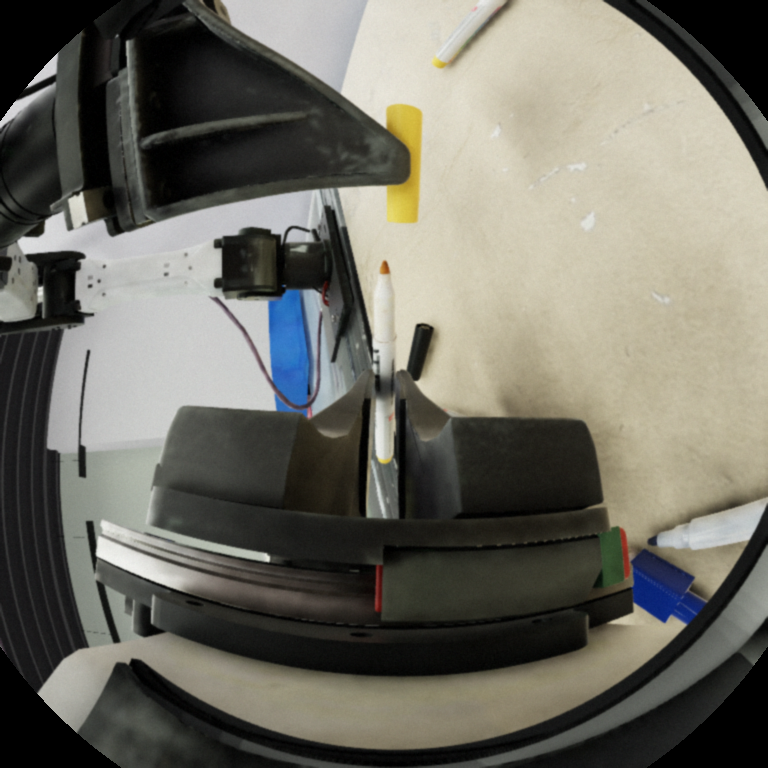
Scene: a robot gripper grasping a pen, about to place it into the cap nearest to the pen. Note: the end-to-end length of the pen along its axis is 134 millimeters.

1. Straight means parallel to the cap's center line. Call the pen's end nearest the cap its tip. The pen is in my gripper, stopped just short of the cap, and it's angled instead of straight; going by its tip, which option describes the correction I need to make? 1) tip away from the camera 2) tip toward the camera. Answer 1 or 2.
1
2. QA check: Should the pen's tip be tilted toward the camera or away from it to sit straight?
The tip should be tilted 11.9° away from the camera.
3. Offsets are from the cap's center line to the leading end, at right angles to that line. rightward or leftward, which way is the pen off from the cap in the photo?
leftward
